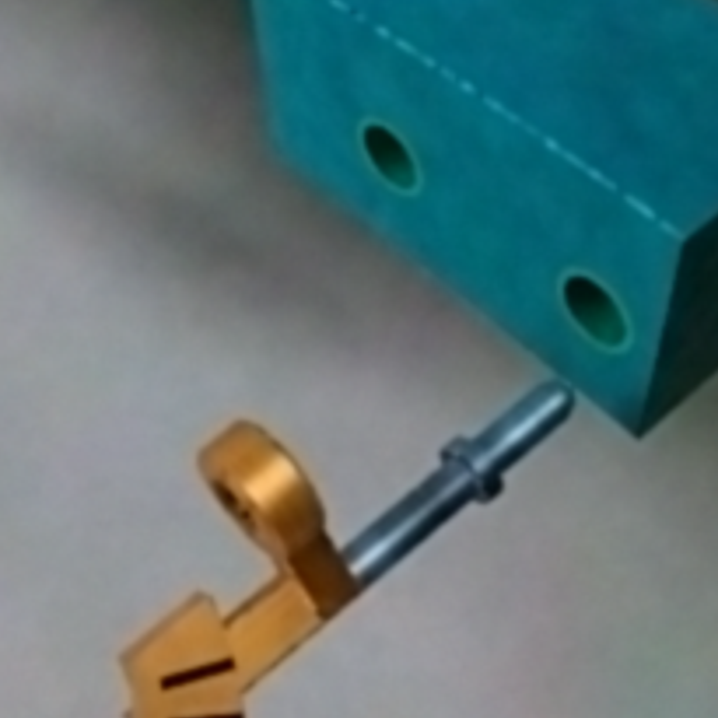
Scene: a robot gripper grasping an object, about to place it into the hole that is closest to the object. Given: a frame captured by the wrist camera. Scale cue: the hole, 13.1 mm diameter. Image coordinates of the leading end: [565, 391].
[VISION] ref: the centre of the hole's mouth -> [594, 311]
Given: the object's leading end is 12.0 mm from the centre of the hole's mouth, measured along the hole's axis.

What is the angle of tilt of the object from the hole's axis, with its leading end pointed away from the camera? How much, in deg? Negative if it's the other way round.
-3.5

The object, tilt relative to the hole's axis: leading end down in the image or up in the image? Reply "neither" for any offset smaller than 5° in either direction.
neither

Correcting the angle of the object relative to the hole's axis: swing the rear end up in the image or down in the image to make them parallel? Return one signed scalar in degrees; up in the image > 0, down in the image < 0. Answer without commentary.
0.3

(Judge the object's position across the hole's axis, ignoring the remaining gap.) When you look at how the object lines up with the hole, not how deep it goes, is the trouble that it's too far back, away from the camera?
Yes

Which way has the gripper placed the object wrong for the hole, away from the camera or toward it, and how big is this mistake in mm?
Away from the camera, 2.3 mm.

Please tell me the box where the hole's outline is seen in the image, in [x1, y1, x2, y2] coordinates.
[563, 275, 626, 345]

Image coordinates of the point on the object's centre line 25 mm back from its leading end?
[448, 489]

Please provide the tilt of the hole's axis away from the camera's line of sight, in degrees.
59.3

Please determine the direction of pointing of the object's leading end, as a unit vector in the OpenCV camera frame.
[0.76, -0.64, 0.15]

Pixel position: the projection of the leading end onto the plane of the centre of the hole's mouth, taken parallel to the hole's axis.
[616, 349]
